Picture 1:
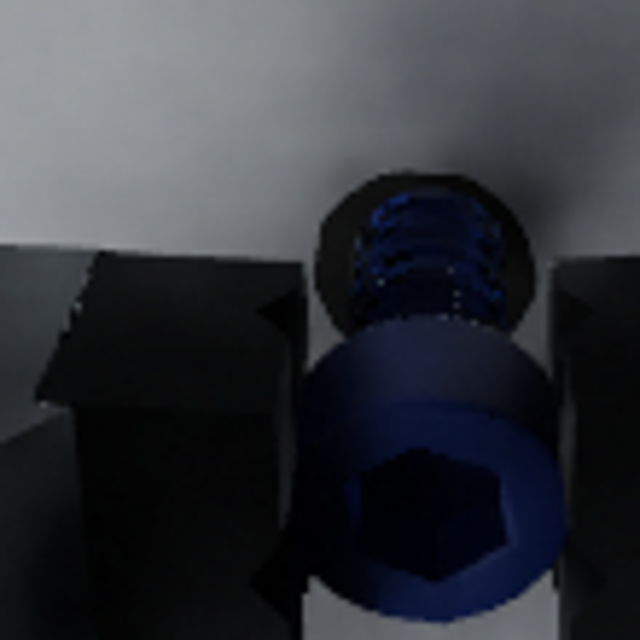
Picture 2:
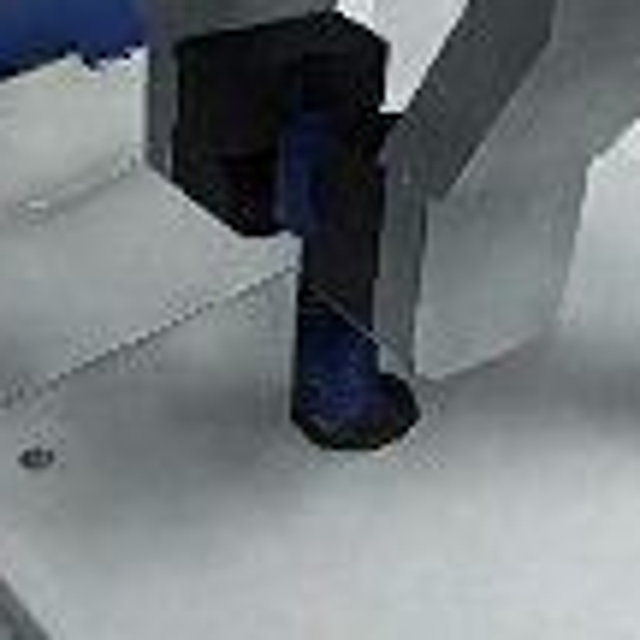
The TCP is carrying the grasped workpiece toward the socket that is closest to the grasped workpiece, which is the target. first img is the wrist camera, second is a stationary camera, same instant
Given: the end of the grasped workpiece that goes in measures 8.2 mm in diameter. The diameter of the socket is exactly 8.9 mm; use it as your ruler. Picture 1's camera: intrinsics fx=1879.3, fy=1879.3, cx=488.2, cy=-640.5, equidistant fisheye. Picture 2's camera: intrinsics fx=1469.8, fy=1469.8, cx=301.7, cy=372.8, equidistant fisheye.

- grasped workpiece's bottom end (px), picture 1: [430, 246]
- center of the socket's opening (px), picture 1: [424, 271]
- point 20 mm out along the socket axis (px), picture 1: [416, 404]
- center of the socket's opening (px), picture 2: [354, 407]
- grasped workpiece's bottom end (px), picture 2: [332, 397]
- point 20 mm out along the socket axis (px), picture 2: [350, 243]
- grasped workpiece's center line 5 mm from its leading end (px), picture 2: [335, 356]
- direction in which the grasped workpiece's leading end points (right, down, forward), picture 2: [-0.05, 0.81, 0.58]
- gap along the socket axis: 2 mm
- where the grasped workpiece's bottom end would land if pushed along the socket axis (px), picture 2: [332, 415]
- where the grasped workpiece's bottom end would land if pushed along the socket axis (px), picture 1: [430, 233]
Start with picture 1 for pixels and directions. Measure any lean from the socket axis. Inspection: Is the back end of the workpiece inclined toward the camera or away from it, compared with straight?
The back end is inclined 7° away from the camera.
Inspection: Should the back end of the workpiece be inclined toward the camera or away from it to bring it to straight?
The back end should be inclined 7° toward the camera.
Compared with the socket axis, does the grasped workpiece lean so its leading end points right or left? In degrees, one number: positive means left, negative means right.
1
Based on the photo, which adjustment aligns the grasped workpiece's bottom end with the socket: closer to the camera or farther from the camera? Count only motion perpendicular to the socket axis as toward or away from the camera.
farther
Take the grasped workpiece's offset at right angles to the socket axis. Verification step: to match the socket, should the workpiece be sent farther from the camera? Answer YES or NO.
YES
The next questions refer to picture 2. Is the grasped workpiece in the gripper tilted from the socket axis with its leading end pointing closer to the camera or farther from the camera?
closer
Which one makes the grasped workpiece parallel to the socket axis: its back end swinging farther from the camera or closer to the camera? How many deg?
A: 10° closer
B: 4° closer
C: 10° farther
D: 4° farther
B
